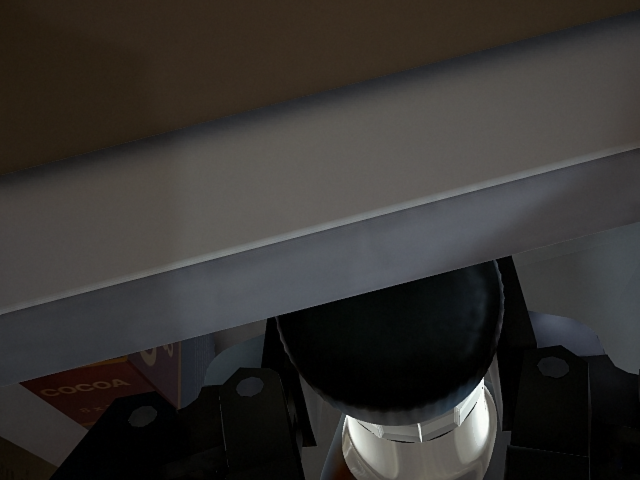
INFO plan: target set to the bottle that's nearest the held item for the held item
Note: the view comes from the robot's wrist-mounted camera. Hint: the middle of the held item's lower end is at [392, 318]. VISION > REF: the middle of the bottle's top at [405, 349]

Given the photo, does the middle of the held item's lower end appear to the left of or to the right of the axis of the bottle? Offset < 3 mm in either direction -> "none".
none
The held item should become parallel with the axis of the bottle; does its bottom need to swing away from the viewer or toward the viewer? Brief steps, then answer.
Bottom at [392, 318]
10 mm back along its center line: [388, 302]
If it were straight, that would be at [388, 295]
The difference has a component of 6.6 px toward the viewer
At about 4.94 px/mm, that's 6.6 / 4.94 = 1.3 mm
Its back end leans asin(1.3 / 10) = 7° that way, so its bottom points away from the viewer
Answer: toward
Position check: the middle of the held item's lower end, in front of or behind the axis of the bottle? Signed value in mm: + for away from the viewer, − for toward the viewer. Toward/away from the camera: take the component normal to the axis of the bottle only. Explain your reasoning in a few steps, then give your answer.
Bottom at [392, 318], bottle at [405, 349]
Gap along the axis ≈ 23.0 mm
Pushed straight on, it lands at [399, 362]
Its miss has a component of 12.1 px toward the viewer
Scale that way ≈ 4.25 px/mm
Offset = 12.1 / 4.25 = 2.8 mm
Answer: -2.8
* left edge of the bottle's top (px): [327, 359]
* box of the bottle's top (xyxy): [328, 279, 485, 426]
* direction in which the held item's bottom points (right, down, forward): [0.15, 0.39, 0.91]
